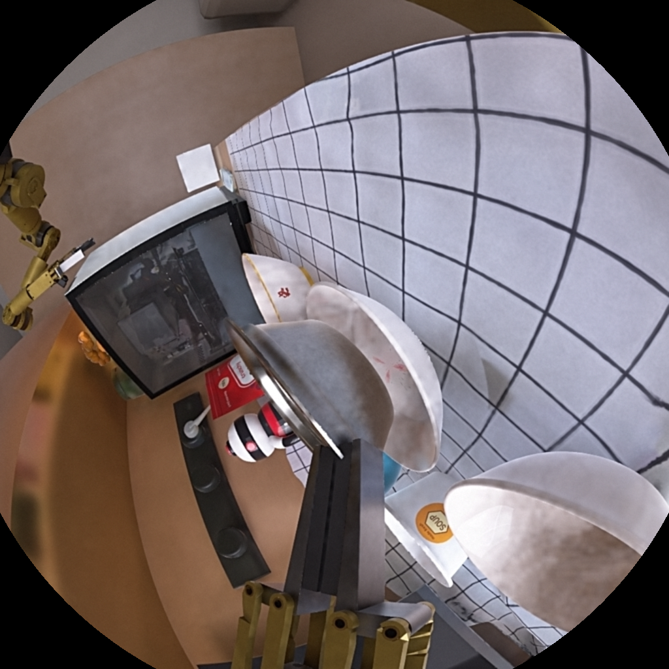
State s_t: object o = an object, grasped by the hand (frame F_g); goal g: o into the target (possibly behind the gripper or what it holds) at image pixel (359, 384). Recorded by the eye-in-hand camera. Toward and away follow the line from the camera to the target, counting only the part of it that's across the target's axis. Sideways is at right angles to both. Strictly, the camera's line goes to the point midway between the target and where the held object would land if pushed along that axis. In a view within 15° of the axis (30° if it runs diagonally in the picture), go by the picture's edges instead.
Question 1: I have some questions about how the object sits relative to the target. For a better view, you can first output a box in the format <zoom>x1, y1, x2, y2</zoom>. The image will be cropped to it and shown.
<zoom>190, 110, 600, 520</zoom>
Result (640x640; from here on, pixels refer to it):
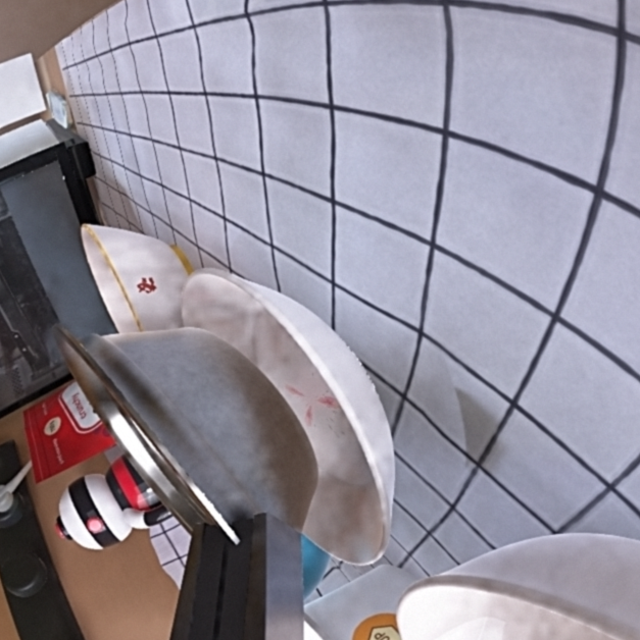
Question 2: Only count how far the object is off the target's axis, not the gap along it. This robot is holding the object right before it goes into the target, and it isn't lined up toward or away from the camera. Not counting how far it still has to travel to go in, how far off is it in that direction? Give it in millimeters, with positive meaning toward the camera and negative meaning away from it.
+23.9 mm
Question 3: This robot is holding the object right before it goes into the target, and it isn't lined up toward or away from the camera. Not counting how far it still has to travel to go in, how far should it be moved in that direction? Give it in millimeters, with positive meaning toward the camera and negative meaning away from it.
-23.9 mm
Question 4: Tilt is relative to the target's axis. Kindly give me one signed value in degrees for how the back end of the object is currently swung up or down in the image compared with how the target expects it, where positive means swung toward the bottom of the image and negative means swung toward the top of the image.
+8°
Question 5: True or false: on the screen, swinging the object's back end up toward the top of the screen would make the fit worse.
False
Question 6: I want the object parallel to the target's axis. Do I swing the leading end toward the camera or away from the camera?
toward
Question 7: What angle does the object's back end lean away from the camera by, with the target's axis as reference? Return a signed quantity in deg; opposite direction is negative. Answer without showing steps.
-4
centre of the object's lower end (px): (244,413)
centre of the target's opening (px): (264,429)
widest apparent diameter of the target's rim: 330 px
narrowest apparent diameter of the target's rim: 110 px
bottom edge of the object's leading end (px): (306,489)
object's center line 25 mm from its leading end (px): (205,443)
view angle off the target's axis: 73°
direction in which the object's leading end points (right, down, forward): [0.75, -0.54, 0.39]
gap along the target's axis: 12.1 mm
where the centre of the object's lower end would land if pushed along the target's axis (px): (263,401)
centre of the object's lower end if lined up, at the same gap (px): (246,439)
